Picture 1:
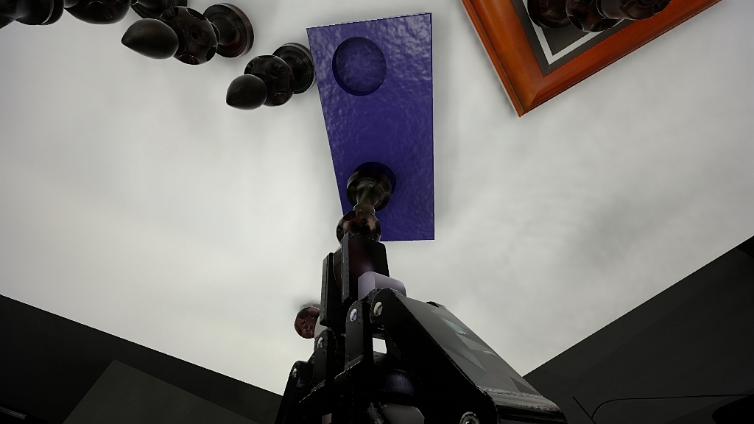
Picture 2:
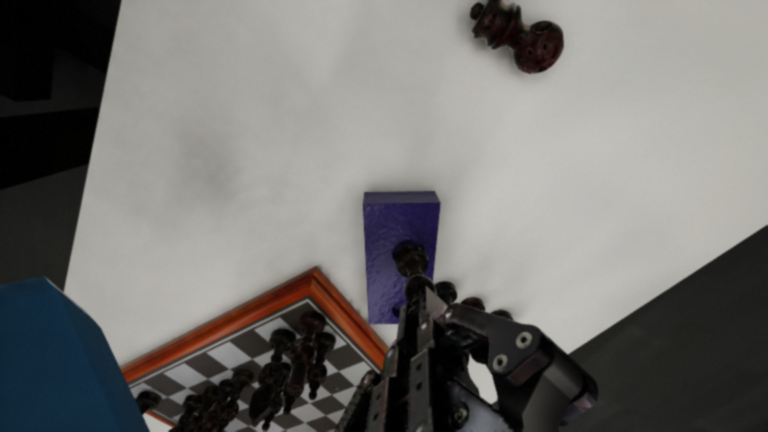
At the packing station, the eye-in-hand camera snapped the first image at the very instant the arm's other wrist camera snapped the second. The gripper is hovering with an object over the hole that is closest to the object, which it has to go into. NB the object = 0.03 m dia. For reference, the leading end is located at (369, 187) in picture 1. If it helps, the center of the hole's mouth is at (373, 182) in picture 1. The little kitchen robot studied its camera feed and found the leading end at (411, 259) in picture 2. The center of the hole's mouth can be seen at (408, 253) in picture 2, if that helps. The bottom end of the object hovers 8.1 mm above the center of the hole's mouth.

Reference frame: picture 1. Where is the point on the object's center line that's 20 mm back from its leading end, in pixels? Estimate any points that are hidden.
(366, 205)
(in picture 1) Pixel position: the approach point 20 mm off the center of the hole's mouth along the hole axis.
(370, 196)
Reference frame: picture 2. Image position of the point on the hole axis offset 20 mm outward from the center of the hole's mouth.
(410, 266)
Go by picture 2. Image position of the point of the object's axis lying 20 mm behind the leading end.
(414, 271)
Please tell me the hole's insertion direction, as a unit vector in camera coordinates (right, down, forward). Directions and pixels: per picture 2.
[-0.02, -0.46, 0.89]
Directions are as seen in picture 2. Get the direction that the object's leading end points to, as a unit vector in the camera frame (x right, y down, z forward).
[-0.03, -0.37, 0.93]
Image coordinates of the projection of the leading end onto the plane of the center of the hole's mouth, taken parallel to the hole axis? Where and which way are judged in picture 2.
(410, 254)
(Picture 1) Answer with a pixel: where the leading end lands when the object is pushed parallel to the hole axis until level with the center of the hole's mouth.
(370, 181)
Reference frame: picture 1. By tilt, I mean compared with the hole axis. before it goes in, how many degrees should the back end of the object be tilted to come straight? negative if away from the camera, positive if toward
+5°
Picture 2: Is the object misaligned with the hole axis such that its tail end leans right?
Yes
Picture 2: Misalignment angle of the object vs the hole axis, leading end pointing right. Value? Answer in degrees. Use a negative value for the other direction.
-2
